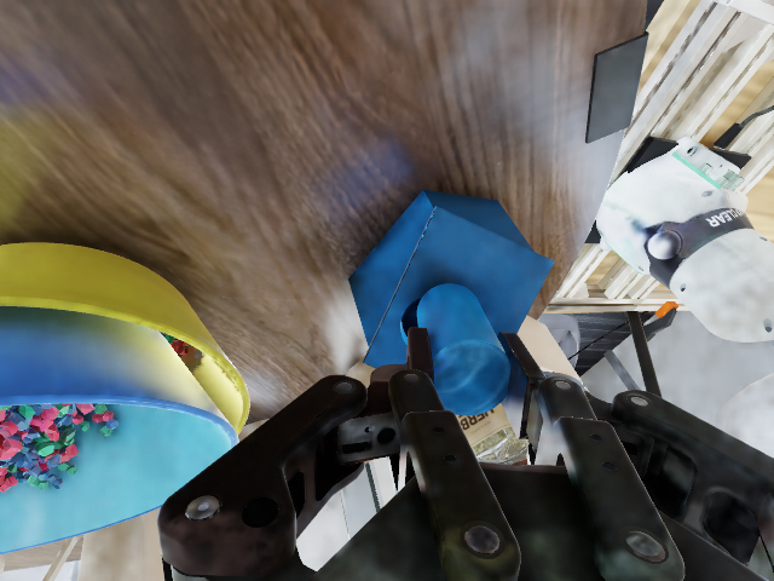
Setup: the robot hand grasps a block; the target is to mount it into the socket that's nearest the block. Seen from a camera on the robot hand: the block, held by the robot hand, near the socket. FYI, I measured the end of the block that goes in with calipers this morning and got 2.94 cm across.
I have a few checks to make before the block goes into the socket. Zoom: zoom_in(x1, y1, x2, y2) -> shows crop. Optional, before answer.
zoom_in(390, 230, 580, 420)
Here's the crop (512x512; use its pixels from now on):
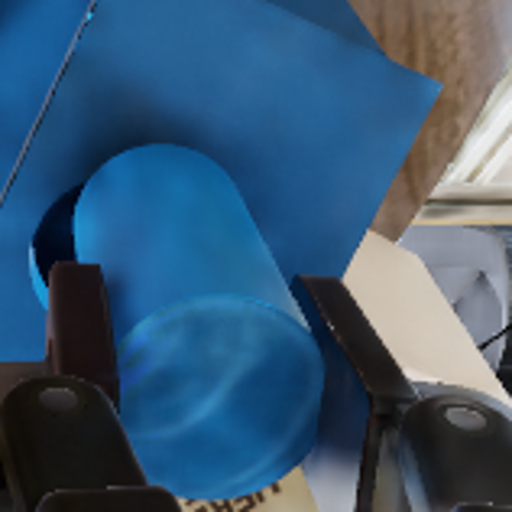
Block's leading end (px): [157, 223]
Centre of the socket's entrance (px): [116, 261]
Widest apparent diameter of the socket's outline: 173 px
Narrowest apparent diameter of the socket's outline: 168 px
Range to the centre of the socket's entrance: 21.4 cm
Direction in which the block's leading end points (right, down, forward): [0.01, -0.32, 0.95]

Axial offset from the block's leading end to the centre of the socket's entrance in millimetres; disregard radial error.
Can't tell exactly when looking along the axis: roughly 0 to 23 mm. A look from the side would help.
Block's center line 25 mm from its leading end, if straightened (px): [170, 255]
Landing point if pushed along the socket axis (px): [155, 217]
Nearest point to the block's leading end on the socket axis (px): [117, 268]

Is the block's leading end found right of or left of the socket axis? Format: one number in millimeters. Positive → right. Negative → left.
6.9

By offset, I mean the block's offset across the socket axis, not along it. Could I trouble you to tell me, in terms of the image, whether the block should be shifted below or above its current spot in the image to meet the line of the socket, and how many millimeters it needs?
Below, 8.0 mm

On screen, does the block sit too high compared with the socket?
Yes

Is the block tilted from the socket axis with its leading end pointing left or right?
Left

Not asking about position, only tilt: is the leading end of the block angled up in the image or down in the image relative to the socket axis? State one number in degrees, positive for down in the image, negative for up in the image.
-10.7
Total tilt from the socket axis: 11.1°
